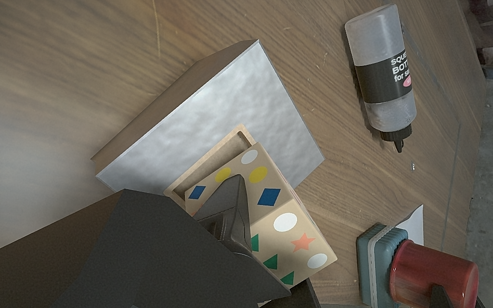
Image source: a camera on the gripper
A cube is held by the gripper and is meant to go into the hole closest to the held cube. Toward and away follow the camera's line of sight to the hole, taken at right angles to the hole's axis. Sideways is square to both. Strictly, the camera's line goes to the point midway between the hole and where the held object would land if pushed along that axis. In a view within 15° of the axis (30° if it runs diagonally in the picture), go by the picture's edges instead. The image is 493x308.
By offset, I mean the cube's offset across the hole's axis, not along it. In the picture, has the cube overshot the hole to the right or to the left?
It has overshot to the right.
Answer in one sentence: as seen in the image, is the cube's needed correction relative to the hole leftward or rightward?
Its needed correction is leftward.
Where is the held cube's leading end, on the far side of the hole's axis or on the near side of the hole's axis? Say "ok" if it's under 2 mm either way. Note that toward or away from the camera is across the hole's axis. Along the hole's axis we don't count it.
far side
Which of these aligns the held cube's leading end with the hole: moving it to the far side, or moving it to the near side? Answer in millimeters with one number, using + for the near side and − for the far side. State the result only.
4.6
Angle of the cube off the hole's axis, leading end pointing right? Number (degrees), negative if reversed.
15
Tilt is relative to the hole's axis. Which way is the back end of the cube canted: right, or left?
It's canted left.
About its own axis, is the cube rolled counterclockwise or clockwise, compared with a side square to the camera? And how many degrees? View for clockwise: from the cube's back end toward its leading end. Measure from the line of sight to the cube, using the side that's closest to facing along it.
counterclockwise, 16°
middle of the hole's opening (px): [231, 188]
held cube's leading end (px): [244, 193]
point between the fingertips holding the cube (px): [258, 208]
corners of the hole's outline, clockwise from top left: [170, 192], [240, 129], [281, 186], [224, 241]
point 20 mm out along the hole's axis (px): [244, 202]
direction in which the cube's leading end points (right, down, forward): [-0.23, -0.48, 0.84]
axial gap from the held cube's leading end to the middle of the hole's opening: 8.0 mm
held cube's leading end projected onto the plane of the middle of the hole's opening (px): [239, 188]
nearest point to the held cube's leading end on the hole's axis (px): [236, 193]
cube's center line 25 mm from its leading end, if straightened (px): [262, 211]
